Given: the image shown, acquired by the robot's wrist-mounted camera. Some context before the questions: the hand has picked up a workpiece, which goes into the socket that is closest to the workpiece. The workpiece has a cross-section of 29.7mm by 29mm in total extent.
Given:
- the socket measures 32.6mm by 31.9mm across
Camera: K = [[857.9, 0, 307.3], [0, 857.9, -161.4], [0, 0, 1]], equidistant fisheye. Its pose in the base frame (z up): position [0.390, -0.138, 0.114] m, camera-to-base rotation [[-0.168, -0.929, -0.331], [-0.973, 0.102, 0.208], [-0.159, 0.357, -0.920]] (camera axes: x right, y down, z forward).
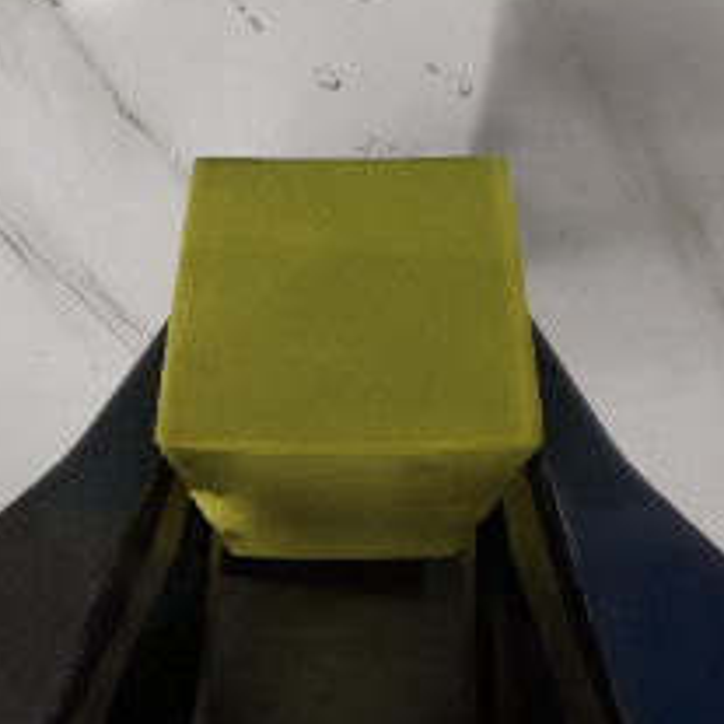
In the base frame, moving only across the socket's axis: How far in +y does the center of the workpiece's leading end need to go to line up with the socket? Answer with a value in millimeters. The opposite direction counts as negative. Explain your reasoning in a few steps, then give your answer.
Move right ≈ -2.9 mm, along [-0.14, -0.98, -0.15]
Move away from the camera ≈ -0.2 mm, along [0.02, 0.14, -0.99]
y: -2.9 × -0.98 + -0.2 × 0.14 = 2.8 mm
Final answer: +2.8

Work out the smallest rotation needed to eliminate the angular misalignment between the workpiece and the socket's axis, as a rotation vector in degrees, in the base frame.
[2, 12, 2]

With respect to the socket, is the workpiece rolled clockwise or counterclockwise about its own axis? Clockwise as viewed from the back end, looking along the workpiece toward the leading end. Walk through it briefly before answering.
Across its leading end, its midline runs from (237, 461) to (453, 461)
Matched to the socket, that would run from (239, 449) to (453, 473)
So it's rolled about 7° counterclockwise
Final answer: counterclockwise

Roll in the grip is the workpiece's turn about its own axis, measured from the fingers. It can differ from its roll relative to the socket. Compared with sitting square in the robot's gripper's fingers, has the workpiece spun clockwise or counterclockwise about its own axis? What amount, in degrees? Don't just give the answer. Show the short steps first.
Across its leading end, its midline runs from (237, 461) to (453, 461)
Square in the fingers, that would run from (237, 460) to (453, 462)
So it's rolled about 1° counterclockwise
Final answer: 1 degree counterclockwise

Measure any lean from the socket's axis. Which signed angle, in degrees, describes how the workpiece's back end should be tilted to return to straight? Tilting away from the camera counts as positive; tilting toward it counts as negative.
+12°

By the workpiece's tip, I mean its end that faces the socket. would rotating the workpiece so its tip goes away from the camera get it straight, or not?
no

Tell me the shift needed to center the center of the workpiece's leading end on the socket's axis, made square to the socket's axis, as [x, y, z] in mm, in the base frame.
[0.4, 2.8, 0.6]
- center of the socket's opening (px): (324, 493)
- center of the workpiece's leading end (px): (345, 464)
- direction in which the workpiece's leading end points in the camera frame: [0.03, 0.84, 0.55]
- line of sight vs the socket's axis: 25 degrees
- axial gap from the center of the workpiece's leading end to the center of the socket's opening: 9.8 mm
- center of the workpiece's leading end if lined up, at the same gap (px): (324, 465)
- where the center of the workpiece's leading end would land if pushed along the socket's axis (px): (345, 492)
